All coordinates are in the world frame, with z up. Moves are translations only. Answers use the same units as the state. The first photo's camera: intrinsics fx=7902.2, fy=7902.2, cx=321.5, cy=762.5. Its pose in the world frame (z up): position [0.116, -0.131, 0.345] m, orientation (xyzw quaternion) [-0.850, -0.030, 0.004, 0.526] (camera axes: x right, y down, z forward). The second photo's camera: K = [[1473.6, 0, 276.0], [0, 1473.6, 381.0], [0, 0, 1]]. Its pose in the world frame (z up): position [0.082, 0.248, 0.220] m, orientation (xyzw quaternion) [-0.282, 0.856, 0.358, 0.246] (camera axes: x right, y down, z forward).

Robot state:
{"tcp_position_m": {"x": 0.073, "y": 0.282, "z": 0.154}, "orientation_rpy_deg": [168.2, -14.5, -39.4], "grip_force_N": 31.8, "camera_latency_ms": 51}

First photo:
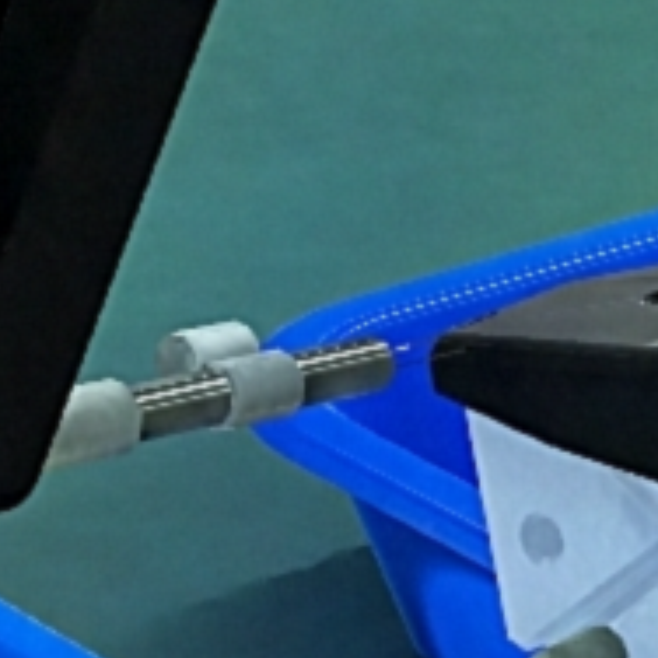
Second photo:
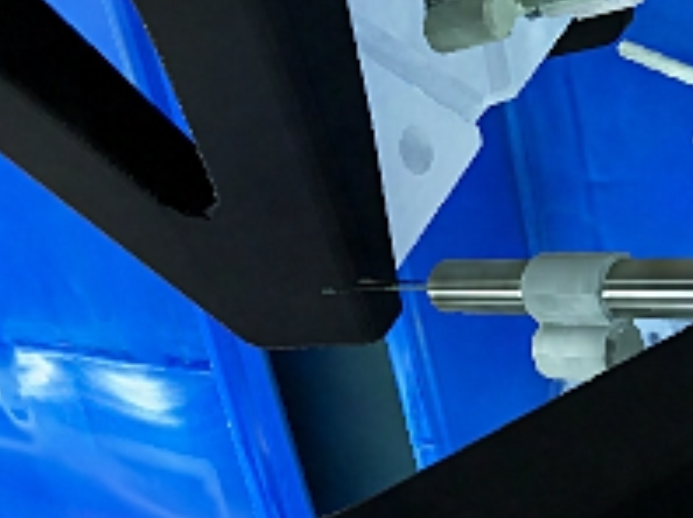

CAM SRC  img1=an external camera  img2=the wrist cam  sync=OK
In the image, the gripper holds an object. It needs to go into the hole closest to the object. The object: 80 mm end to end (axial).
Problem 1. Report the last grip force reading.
31.8 N
